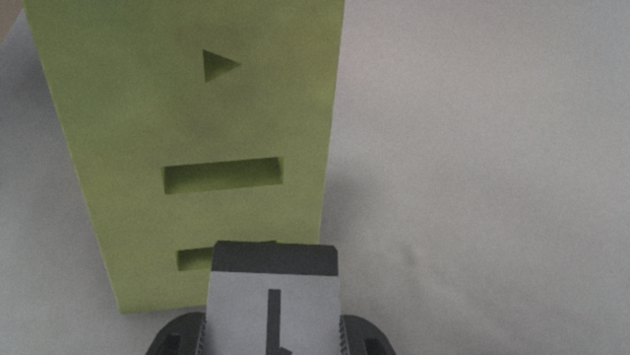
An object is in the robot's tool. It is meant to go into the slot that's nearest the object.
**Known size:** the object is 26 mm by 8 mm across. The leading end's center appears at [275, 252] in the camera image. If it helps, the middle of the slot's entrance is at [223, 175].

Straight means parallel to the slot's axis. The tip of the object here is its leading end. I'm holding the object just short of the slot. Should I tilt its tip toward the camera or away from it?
Toward the camera.
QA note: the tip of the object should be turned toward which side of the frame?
Left
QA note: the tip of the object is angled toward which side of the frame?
Right
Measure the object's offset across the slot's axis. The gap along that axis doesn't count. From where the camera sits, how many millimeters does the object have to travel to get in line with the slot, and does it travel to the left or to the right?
9 mm, to the left
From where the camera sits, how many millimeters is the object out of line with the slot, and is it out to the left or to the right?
9 mm, to the right
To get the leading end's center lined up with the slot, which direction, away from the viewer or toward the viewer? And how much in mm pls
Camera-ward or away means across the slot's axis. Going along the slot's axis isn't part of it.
0 mm
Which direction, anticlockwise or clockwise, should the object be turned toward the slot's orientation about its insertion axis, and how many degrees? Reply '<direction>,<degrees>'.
anticlockwise,2
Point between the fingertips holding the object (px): [272, 336]
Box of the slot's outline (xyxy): [160, 156, 284, 194]
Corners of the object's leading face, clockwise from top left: [215, 237], [336, 243], [332, 266], [215, 261]
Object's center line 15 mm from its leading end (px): [273, 310]
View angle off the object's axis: 50 degrees
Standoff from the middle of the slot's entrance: 23 mm
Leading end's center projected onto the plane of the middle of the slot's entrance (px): [262, 171]
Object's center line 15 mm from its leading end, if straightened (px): [285, 314]
